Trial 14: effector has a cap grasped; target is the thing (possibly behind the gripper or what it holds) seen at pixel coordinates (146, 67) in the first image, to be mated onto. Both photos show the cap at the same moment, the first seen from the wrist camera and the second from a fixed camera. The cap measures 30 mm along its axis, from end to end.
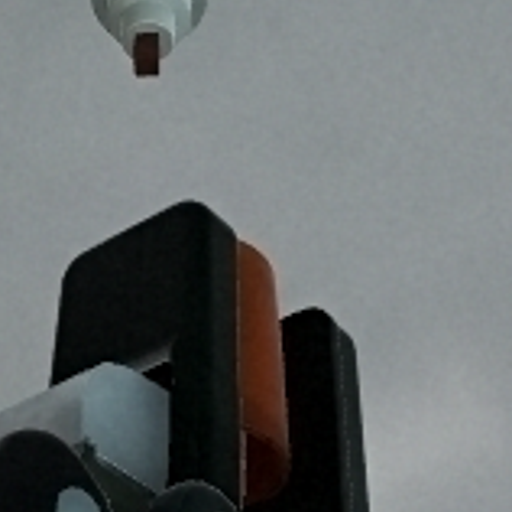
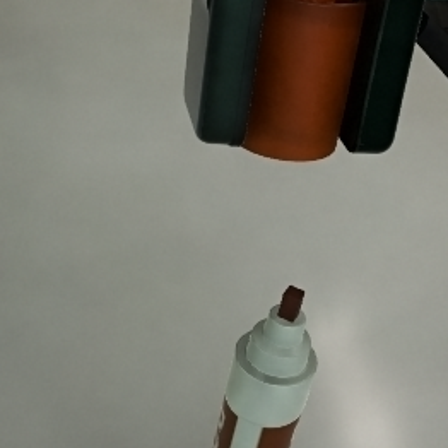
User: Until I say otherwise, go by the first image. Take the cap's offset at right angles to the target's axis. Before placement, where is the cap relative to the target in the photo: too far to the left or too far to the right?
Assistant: It's too far to the right.
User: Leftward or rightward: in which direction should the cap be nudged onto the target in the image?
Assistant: Leftward
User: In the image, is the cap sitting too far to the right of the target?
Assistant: Yes
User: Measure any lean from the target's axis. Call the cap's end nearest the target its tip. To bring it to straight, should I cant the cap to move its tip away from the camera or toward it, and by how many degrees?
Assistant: Tip away from the camera, 5.5°
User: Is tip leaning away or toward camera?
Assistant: toward
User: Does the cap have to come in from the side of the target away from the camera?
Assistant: Yes
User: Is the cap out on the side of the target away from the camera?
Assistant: Yes
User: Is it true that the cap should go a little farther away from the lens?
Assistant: No
